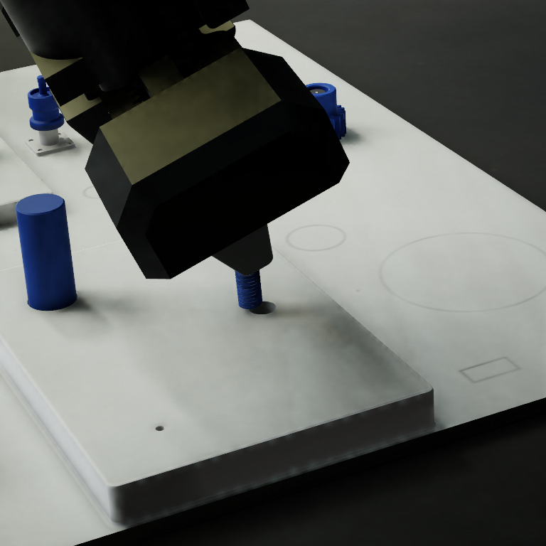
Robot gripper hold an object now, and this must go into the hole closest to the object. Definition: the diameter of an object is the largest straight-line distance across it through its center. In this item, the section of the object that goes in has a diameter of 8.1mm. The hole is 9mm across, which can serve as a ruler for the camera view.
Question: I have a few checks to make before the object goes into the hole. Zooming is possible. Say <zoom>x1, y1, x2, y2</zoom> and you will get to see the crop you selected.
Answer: <zoom>210, 250, 310, 350</zoom>
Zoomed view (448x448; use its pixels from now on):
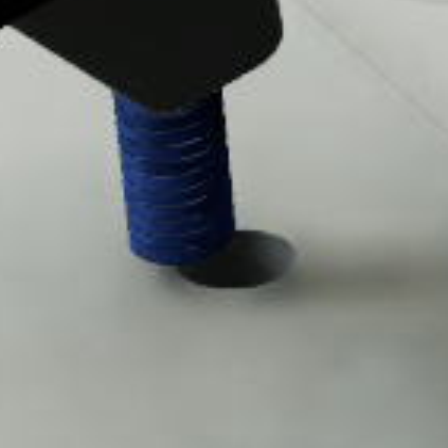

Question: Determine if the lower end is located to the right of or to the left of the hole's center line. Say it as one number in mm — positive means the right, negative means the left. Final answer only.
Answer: -3.9

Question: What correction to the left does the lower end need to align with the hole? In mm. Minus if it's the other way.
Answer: -3.9

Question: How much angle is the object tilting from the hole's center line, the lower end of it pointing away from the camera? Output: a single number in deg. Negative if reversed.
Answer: 6

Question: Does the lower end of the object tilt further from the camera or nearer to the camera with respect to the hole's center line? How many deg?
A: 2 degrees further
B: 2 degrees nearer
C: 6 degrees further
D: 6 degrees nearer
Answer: C

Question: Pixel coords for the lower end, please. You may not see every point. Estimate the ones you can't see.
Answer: x=182, y=235

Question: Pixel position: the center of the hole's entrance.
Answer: x=237, y=257

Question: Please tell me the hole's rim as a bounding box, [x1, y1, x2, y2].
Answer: [176, 229, 297, 286]

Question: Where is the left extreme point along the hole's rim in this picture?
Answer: x=176, y=262

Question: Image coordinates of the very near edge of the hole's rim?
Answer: x=239, y=286

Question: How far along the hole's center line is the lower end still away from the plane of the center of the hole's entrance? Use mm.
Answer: 2.1 mm

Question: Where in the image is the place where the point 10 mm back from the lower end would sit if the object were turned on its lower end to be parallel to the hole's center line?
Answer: x=173, y=114

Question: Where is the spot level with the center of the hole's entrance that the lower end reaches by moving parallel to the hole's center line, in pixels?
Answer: x=184, y=260

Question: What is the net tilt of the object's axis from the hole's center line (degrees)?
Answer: 6
